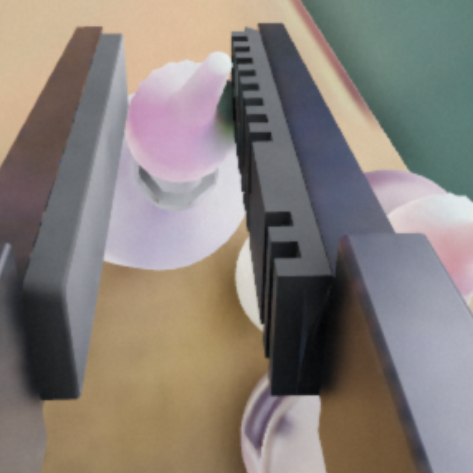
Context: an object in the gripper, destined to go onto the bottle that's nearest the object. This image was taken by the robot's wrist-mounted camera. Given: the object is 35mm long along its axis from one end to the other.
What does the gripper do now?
Move the object 4.9 mm toward the bottom of the picture. Then push it straight on.

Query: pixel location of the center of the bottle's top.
[177, 163]

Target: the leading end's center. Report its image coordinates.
[178, 129]

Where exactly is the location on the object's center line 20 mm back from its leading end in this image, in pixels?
[195, 97]

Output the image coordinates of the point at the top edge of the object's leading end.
[178, 77]

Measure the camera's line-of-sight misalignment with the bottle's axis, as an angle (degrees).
10

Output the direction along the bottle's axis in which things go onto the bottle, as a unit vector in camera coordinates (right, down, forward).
[-0.11, 0.15, 0.98]

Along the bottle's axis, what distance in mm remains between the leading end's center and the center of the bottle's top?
Hard to tell from nearly end-on: about 0 to 7 mm. A look from the side would help.

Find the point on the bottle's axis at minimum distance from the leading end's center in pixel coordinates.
[178, 161]

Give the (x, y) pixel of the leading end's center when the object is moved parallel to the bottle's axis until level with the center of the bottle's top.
[176, 132]
